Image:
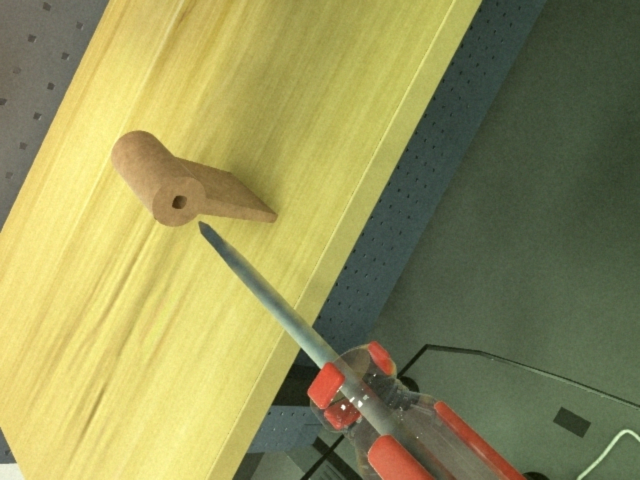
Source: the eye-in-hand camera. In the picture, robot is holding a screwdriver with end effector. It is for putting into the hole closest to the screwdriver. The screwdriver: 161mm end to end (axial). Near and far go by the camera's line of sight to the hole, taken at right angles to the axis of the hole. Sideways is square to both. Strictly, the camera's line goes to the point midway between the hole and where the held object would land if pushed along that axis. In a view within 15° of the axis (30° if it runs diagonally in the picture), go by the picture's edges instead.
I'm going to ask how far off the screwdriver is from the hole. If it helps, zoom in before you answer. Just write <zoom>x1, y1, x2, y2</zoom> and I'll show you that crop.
<zoom>140, 170, 240, 270</zoom>
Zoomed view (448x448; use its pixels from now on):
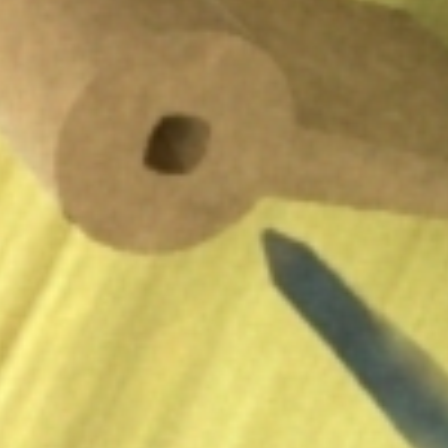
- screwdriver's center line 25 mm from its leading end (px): (428, 407)
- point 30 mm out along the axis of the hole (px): (346, 332)
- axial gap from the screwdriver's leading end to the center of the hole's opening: 18.9 mm
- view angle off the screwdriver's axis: 41°
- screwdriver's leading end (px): (268, 234)
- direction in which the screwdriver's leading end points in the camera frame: [-0.59, -0.51, 0.63]
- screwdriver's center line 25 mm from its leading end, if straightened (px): (426, 409)
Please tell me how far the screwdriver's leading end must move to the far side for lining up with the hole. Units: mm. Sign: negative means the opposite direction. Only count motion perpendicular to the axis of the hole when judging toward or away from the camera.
2.6
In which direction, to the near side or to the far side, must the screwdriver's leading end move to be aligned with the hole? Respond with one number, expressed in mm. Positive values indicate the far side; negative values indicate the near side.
2.6
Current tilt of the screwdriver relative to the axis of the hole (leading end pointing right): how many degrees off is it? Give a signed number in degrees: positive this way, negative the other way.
0
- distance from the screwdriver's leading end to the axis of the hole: 2.7 mm
